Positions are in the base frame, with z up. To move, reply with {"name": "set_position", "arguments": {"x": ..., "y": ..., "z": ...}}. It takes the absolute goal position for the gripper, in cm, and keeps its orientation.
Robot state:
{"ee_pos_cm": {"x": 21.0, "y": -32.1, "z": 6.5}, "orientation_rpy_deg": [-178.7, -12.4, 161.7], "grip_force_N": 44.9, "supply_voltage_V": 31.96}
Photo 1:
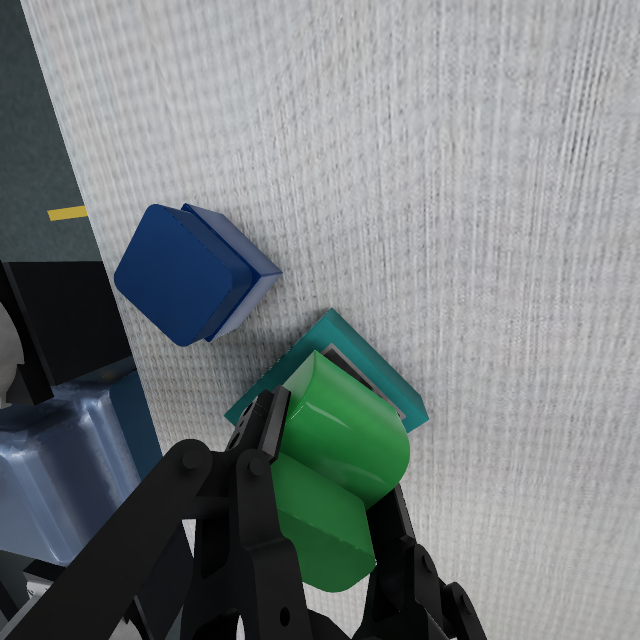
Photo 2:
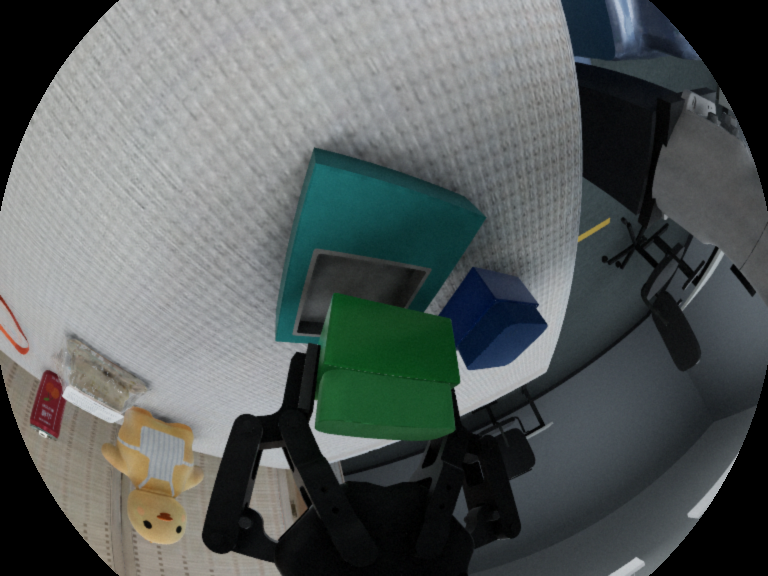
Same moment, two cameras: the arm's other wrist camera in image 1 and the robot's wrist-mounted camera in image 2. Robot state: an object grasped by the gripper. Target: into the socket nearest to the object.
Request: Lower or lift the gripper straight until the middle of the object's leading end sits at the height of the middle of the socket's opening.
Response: {"name": "set_position", "arguments": {"x": 21.0, "y": -32.1, "z": 4.3}}
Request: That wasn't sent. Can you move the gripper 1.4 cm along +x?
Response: {"name": "set_position", "arguments": {"x": 22.4, "y": -32.1, "z": 6.5}}
